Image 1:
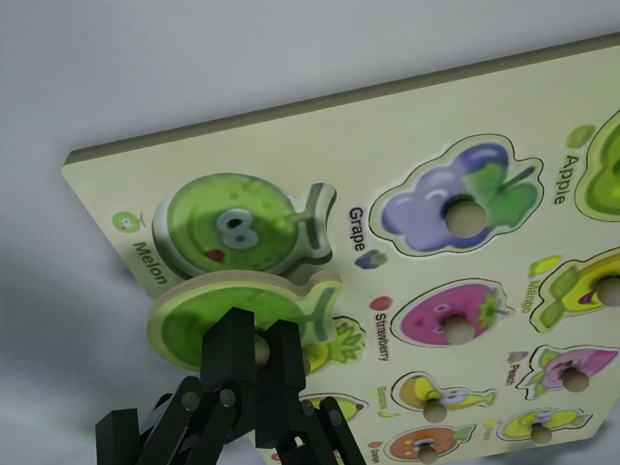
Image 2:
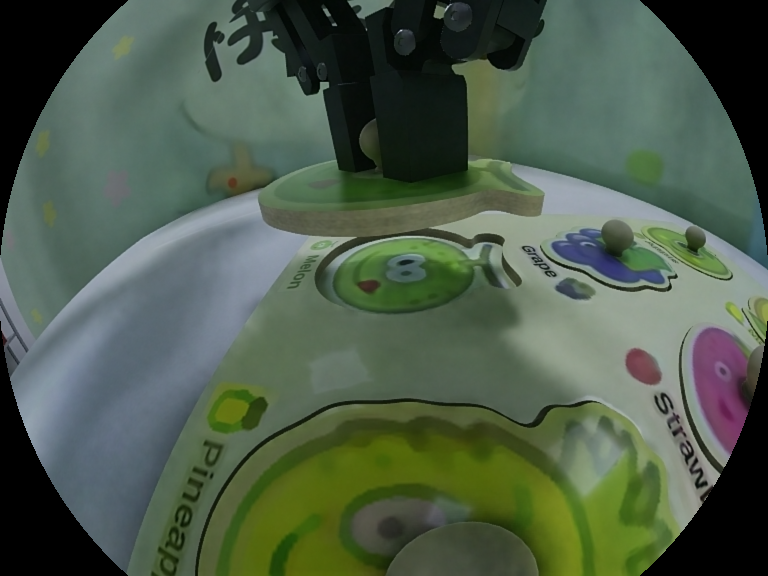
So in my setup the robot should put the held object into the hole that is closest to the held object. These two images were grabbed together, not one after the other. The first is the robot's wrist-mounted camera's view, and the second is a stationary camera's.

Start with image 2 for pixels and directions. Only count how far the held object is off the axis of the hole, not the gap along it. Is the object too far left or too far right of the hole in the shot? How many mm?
Left, 2.8 mm
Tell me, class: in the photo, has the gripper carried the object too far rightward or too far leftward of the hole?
It has carried it too far leftward.
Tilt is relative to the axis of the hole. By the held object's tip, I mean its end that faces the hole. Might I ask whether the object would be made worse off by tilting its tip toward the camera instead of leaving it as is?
No
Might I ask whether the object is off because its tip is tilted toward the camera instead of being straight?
No
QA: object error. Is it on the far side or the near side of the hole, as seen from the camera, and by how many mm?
Near side, 12.1 mm
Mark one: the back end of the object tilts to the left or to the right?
right
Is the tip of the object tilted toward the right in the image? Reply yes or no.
no
